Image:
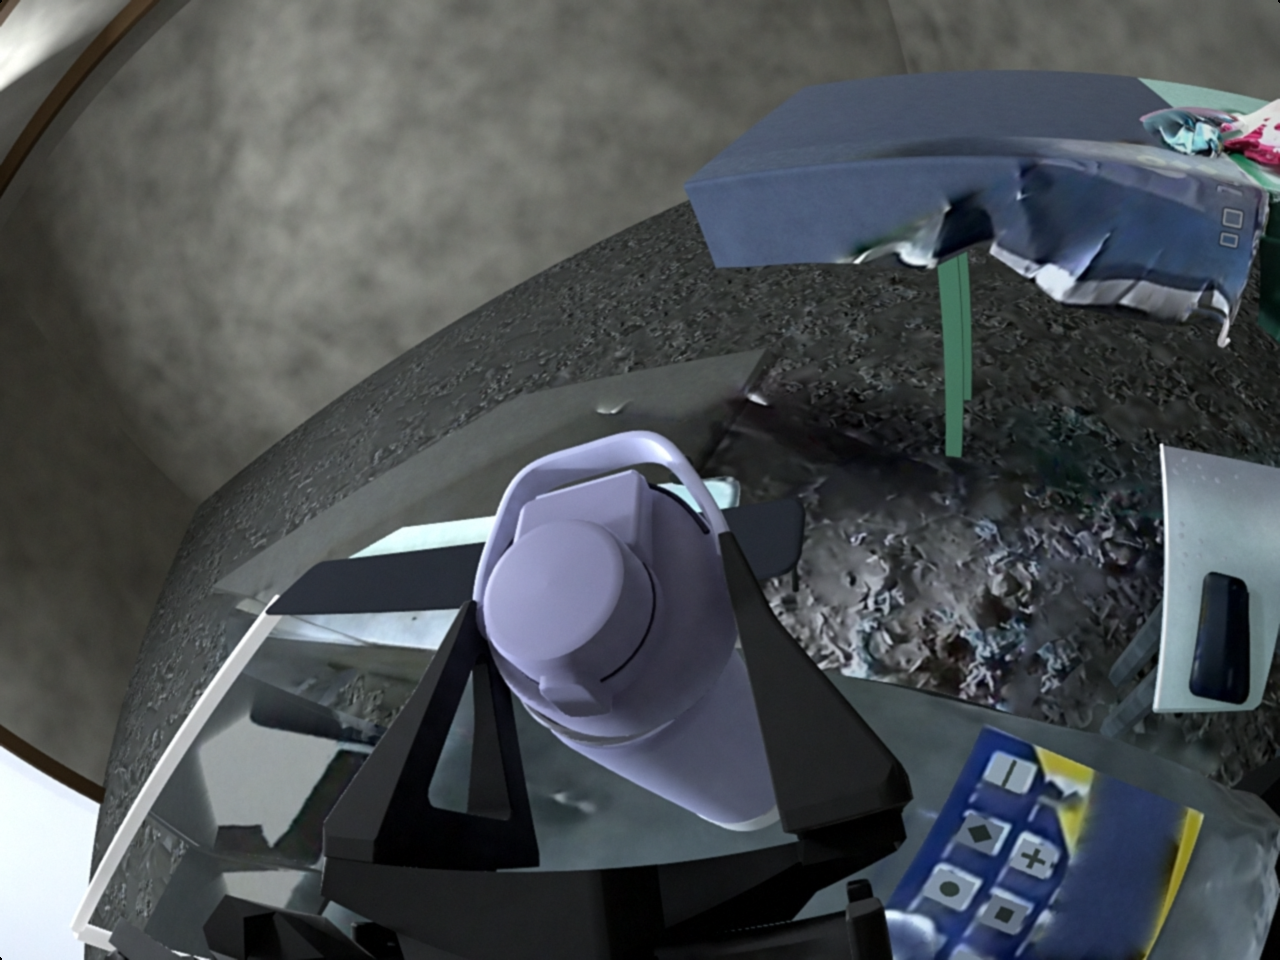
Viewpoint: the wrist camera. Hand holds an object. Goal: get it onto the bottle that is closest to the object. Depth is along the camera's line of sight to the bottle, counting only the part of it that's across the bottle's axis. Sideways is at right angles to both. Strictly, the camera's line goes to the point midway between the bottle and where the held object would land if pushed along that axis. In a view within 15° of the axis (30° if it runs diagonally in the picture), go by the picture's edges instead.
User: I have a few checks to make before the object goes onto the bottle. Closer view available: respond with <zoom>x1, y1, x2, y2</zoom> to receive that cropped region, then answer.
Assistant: <zoom>380, 470, 870, 960</zoom>
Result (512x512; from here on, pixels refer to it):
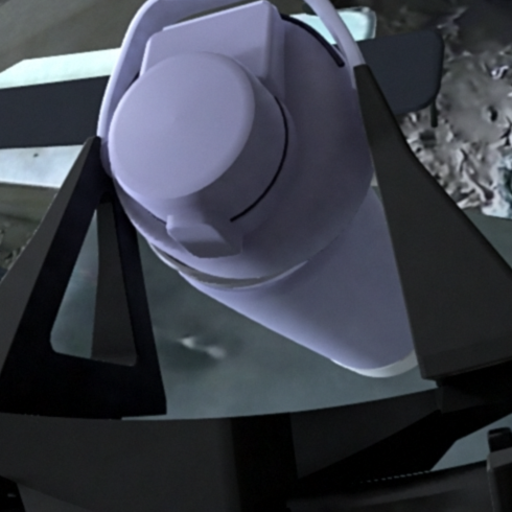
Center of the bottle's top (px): (229, 173)
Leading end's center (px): (253, 156)
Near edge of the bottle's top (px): (295, 246)
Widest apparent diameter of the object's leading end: 248 px
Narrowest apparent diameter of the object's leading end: 209 px
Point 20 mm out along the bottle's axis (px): (196, 140)
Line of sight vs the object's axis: 32.7 degrees
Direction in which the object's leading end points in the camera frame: [0.35, 0.59, 0.73]
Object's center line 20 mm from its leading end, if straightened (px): (221, 119)
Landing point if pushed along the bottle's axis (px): (262, 166)

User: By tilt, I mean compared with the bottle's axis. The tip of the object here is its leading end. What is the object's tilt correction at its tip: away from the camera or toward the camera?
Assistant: The tip needs 5.4° toward the camera.

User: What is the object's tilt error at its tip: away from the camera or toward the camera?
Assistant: The tip is off by 5.4° away from the camera.

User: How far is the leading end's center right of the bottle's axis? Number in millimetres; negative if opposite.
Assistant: 8.5

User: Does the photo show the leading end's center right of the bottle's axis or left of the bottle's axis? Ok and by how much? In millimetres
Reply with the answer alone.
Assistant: Right, 8.5 mm
